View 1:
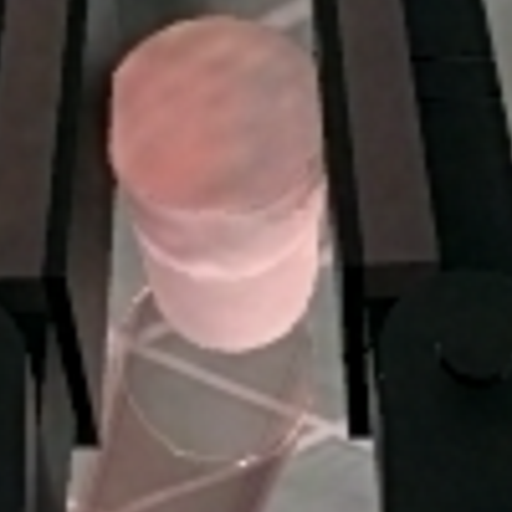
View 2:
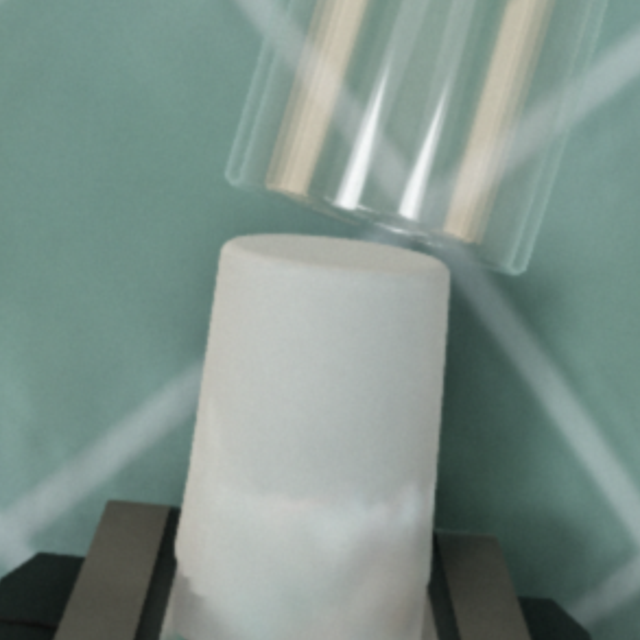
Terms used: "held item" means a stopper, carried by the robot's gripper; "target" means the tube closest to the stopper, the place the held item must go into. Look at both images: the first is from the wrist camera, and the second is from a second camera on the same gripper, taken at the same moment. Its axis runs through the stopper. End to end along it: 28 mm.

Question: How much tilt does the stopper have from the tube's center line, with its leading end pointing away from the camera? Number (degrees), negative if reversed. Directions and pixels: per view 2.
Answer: -4
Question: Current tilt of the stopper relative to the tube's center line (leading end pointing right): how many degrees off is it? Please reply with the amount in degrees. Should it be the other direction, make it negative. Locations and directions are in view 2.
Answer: -11
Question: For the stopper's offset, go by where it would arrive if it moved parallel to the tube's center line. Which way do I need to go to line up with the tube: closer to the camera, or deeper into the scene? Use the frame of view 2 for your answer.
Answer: Closer to the camera.
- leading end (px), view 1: [232, 274]
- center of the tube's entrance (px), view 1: [216, 358]
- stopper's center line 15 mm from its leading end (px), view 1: [224, 190]
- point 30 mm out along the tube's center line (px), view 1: [268, 202]
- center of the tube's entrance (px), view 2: [374, 223]
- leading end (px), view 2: [336, 250]
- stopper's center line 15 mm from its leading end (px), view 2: [314, 457]
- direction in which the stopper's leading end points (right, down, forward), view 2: [0.07, -0.94, -0.32]
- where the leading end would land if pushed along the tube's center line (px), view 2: [348, 211]
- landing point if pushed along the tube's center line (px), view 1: [228, 288]
